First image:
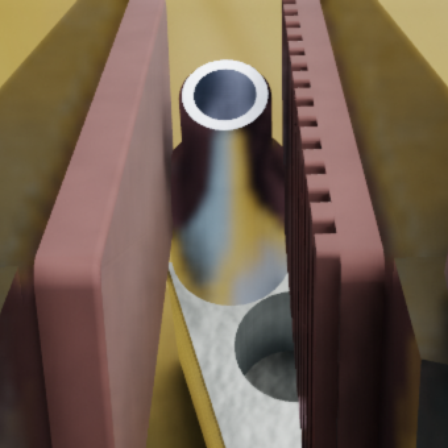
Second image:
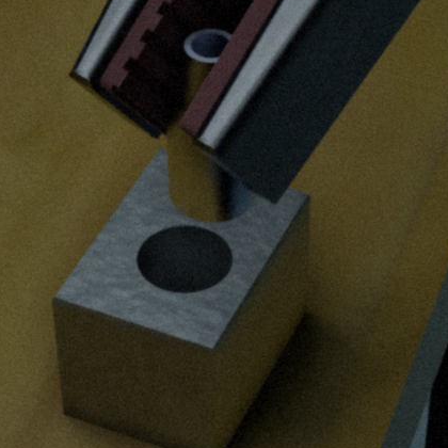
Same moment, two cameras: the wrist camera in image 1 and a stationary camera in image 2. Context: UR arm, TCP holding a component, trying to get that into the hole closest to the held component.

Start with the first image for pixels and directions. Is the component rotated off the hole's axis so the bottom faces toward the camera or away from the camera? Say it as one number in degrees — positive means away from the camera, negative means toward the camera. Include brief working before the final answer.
If it were straight, the component would be seen about 31° from end-on
It's seen about 30° from end-on
Its upper end leans 31 - 30 = 1° toward the camera, so its bottom points away from the camera
Answer: 1
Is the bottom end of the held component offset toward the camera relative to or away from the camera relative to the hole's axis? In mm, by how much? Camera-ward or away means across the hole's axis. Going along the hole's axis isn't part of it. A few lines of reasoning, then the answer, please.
The first image: bottom at [231, 254], hole at [296, 345]
The second image: bottom at [212, 194], hole at [184, 258]
Let g be the gap along the axis, d the offset away from the first image's camera, and s the offset to the right in the first image
s ≈ -6.7 mm
In the first image it looks 8.5 mm out along the axis: 0.45 g + 0.89 d + 0.05 s = 8.5
In the second image it looks 8.5 mm out along the axis: 0.71 g - 0.51 d + 0.48 s = 8.5
Solving: g = 17.3 mm, d = 1.2 mm
Answer: away, 1.2 mm
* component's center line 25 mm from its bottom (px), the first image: [225, 94]
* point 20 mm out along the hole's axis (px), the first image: [301, 251]
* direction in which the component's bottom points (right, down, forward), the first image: [0.04, 0.41, 0.91]
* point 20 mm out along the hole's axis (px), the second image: [181, 153]
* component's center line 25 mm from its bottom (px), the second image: [211, 45]
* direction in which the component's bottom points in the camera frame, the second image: [-0.05, 0.66, 0.75]
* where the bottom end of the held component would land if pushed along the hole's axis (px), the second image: [214, 285]
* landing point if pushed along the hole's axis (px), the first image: [235, 335]
